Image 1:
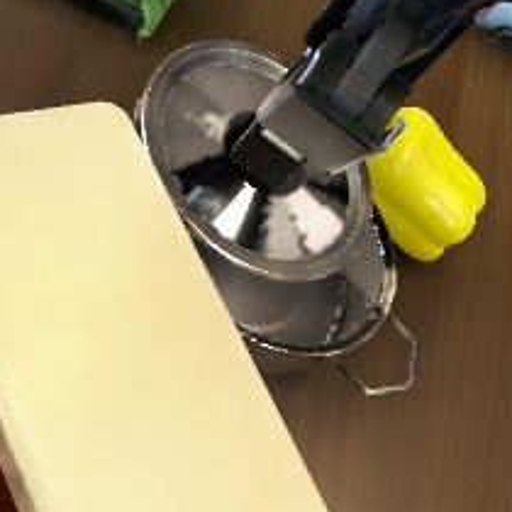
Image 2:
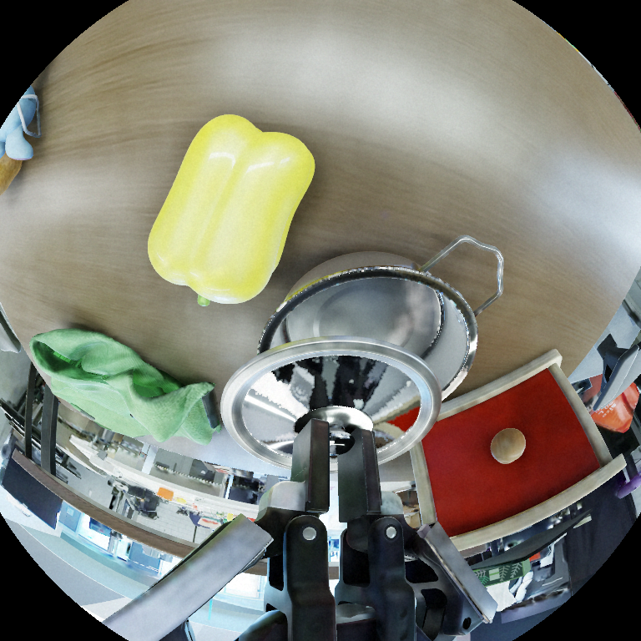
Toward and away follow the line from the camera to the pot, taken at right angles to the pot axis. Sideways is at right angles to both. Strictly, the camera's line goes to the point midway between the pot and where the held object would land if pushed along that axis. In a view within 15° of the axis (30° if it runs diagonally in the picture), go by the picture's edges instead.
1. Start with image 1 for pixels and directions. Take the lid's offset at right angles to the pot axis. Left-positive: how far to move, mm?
-23.7 mm
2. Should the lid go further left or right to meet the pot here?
right
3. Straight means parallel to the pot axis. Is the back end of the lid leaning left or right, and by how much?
Right, 6°
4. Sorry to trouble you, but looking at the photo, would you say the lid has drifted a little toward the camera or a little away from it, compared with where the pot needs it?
away
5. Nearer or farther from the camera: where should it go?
nearer
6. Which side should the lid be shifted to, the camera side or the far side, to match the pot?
The camera side, 4.9 mm.
